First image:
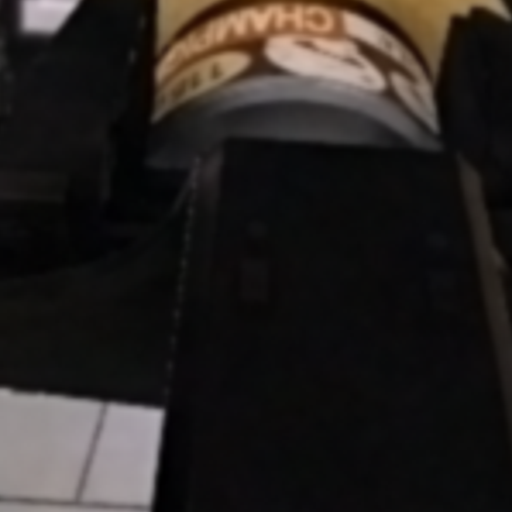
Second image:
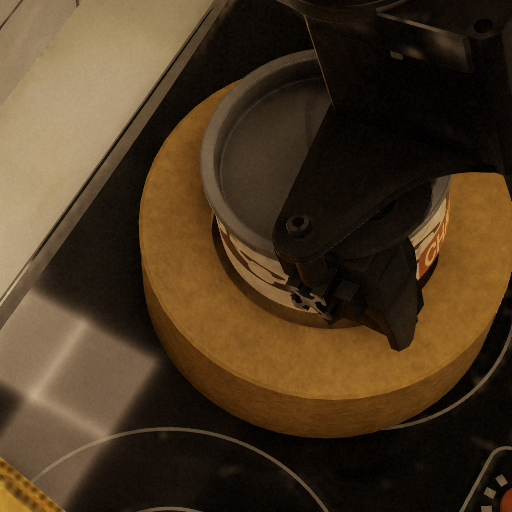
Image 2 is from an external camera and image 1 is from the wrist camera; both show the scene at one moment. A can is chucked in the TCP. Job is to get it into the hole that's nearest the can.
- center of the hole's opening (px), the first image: (291, 124)
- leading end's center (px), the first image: (287, 133)
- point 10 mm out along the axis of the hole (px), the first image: (291, 147)
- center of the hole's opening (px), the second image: (327, 221)
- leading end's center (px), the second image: (333, 211)
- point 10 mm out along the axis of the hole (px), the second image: (330, 204)
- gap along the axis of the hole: 5.8 mm
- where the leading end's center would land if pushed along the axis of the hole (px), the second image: (331, 220)
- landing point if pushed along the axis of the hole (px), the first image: (288, 120)

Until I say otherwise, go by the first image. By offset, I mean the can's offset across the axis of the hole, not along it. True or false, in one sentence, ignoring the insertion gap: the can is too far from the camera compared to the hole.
False, it is not too far from the camera.

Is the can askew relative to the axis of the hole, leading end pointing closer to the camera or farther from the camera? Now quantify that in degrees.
8° closer

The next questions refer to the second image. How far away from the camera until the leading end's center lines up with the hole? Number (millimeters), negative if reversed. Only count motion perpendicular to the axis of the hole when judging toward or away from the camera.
-0.4

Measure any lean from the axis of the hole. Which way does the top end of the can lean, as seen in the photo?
Left
